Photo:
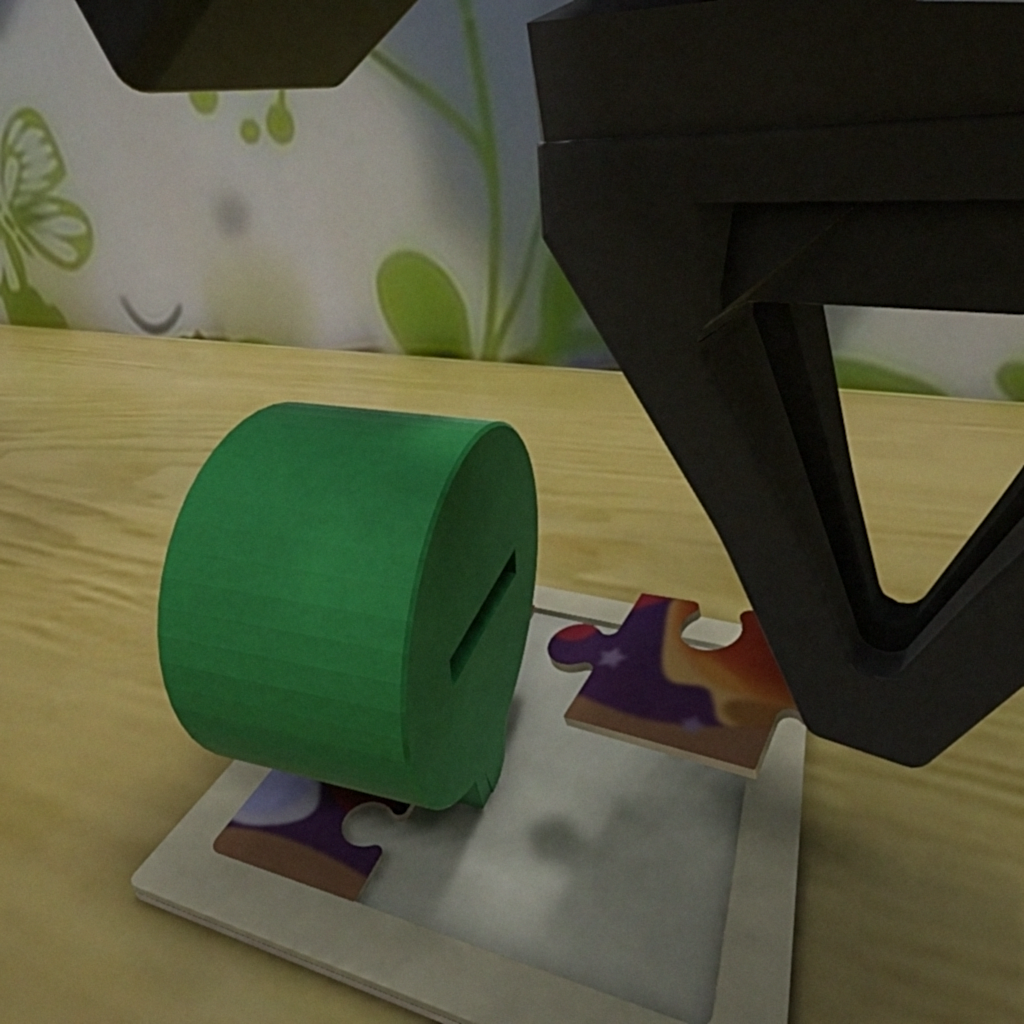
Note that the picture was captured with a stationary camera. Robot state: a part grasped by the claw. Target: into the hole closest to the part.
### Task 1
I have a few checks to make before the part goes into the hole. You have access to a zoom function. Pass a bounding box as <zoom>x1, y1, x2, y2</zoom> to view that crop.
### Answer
<zoom>350, 210, 950, 810</zoom>
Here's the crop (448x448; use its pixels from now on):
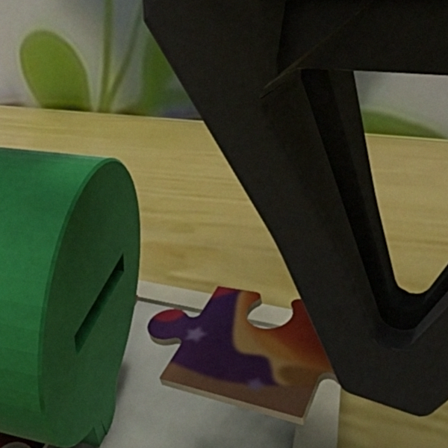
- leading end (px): (151, 322)

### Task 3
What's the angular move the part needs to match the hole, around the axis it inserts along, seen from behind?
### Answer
7.7 degrees clockwise
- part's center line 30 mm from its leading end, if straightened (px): (285, 346)
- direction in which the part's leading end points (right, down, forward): [-0.81, -0.08, 0.58]

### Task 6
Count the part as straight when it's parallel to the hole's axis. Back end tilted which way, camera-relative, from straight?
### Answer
Toward the camera.

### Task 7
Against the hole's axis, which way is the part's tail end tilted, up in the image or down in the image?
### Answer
down
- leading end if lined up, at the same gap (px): (150, 308)
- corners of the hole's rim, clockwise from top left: (123, 252), (124, 271), (76, 357), (74, 336)

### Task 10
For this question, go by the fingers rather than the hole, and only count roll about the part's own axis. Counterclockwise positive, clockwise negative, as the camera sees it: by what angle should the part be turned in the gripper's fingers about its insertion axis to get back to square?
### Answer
-9.5°
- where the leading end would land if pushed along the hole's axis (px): (103, 314)

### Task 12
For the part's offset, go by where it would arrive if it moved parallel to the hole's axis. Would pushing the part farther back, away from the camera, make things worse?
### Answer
Yes

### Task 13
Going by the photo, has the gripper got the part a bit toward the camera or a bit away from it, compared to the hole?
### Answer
A bit away from the camera, 3.2 mm.
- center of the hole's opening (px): (102, 300)
